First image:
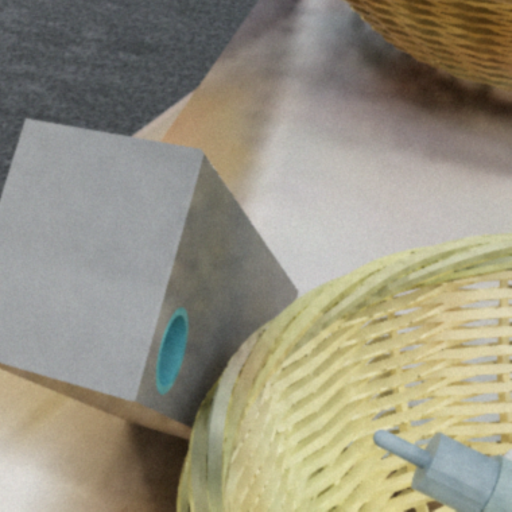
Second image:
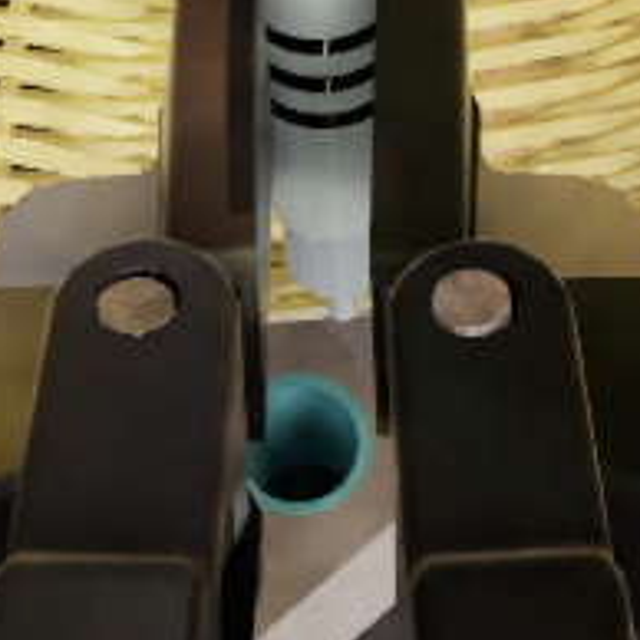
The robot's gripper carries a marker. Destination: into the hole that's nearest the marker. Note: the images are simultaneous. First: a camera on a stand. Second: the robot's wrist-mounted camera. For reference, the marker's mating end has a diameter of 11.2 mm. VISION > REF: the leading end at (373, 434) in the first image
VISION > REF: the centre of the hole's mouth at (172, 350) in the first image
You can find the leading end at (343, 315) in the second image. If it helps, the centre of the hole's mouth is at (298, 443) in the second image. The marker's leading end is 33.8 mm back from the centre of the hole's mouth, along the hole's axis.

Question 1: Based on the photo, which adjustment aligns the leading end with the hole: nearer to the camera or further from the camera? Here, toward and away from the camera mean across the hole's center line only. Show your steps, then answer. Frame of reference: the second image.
The second image: leading end at (343, 315), hole at (298, 443)
The first image: leading end at (373, 434), hole at (172, 350)
Let g be the gap along the axis, d the offset away from the second image's camera, and s the offset to the right in the second image
s ≈ 5.3 mm
In the second image it looks 10.5 mm out along the axis: 0.3 g + 0.95 d - 0.03 s = 10.5
In the first image it looks 31.6 mm out along the axis: 0.96 g + 0.21 d - 0.19 s = 31.6
Solving: g = 33.8 mm, d = 0.5 mm
Final answer: nearer

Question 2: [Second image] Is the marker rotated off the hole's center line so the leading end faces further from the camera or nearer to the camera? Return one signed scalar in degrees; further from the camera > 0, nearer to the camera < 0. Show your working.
Leading end at (343, 315)
30 mm back along its center line: (327, 76)
If it were straight, that would be at (336, 179)
The difference has a component of 111.1 px further from the camera
At about 11.64 px/mm, that's 111.1 / 11.64 = 9.5 mm
Its rear end leans asin(9.5 / 30) = 18° that way, so its leading end points nearer to the camera
Final answer: -18
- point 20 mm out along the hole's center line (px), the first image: (292, 382)
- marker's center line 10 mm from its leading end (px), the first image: (438, 466)
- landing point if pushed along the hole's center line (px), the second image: (349, 433)
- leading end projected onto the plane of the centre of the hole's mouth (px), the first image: (161, 375)
